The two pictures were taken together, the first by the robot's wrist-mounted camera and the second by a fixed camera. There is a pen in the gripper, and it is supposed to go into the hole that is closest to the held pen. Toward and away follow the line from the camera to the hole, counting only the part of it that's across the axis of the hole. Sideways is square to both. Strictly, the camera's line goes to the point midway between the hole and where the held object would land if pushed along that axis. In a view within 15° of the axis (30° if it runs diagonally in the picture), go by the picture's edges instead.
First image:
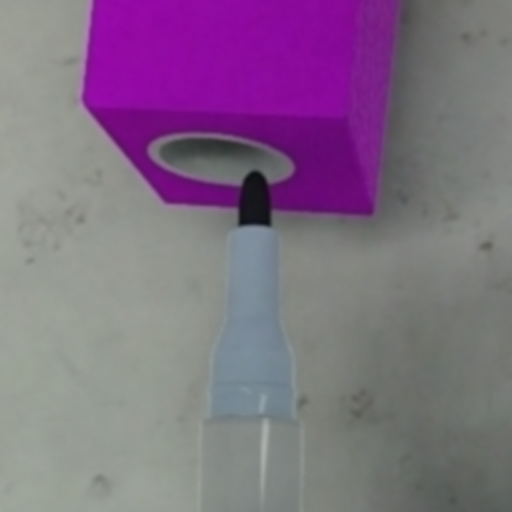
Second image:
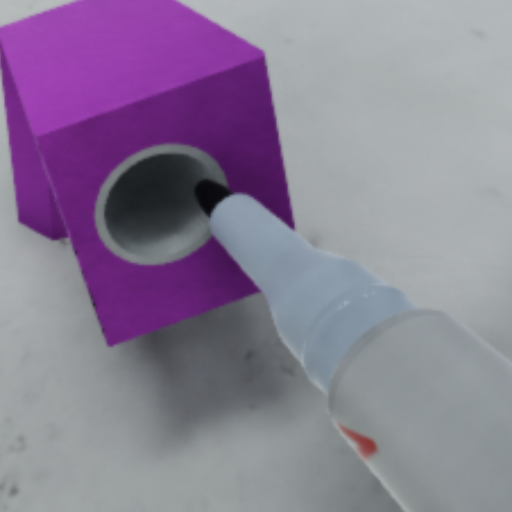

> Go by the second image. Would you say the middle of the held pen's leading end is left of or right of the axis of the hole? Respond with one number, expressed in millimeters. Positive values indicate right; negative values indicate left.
5.7
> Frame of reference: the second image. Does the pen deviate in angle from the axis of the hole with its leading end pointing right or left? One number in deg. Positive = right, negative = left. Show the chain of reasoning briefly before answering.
Leading end at [200, 185]
30 mm back along its center line: [383, 362]
If it were straight, that would be at [352, 371]
The difference has a component of 31.1 px right
At about 12.17 px/mm, that's 31.1 / 12.17 = 2.6 mm
Its back end leans asin(2.6 / 30) = 5° that way, so its leading end points left
Final answer: -5
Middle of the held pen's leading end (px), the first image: [255, 171]
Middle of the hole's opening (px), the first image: [221, 160]
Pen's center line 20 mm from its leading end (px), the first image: [252, 332]
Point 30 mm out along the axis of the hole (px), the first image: [194, 395]
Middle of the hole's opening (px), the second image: [162, 206]
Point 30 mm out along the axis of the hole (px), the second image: [285, 395]
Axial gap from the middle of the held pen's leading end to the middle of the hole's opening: 1.9 mm
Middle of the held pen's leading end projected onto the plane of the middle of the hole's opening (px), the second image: [194, 177]
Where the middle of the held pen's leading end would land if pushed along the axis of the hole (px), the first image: [257, 155]
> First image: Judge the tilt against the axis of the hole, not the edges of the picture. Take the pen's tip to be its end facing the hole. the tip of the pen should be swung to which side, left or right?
right
